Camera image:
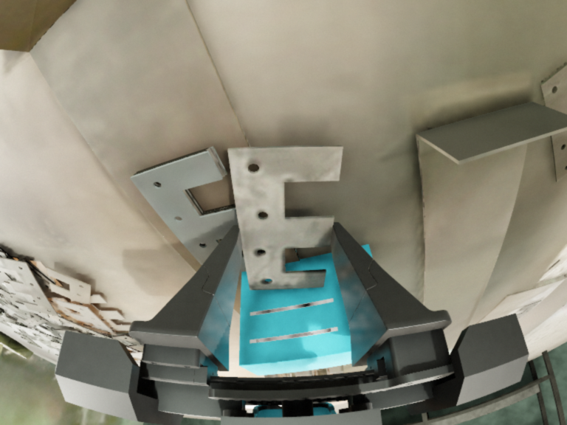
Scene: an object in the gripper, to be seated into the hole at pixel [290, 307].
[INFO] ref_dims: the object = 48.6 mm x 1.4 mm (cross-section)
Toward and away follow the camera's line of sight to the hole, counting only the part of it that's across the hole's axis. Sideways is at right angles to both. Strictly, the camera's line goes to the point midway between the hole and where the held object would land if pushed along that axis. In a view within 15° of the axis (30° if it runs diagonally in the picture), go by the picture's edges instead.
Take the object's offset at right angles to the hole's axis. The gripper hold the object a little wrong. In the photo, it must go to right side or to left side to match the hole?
Left side
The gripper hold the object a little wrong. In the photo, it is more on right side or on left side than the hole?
Right side
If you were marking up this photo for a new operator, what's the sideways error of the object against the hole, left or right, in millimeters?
Right, 5 mm
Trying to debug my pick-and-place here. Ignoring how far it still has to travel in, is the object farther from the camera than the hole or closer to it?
Farther
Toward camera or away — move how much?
8 mm toward the camera.
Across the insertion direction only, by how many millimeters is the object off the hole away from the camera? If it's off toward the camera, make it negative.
+8 mm
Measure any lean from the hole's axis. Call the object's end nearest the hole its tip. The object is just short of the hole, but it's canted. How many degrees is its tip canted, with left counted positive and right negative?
+17°
